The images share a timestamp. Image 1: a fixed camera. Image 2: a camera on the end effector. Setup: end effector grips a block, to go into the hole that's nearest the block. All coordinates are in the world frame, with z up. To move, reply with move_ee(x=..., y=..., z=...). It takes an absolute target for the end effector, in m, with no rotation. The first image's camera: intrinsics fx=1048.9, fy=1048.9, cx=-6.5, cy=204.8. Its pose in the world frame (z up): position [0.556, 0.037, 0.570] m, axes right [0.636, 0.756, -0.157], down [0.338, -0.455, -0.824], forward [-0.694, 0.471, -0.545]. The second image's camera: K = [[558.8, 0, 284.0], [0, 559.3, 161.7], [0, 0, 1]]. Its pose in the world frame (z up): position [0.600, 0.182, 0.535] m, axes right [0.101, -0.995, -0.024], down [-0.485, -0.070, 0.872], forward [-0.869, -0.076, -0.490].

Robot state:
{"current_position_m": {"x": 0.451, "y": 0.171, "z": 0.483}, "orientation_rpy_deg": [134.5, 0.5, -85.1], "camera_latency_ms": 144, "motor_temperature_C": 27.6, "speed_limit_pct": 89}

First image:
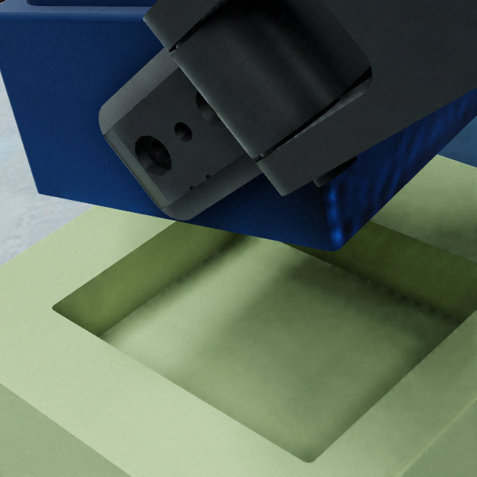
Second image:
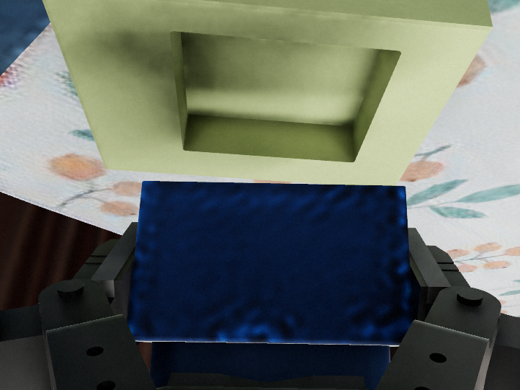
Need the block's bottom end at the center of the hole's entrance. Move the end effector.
move_ee(x=0.450, y=0.171, z=0.445)
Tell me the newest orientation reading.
[134.5, 0.5, -85.1]
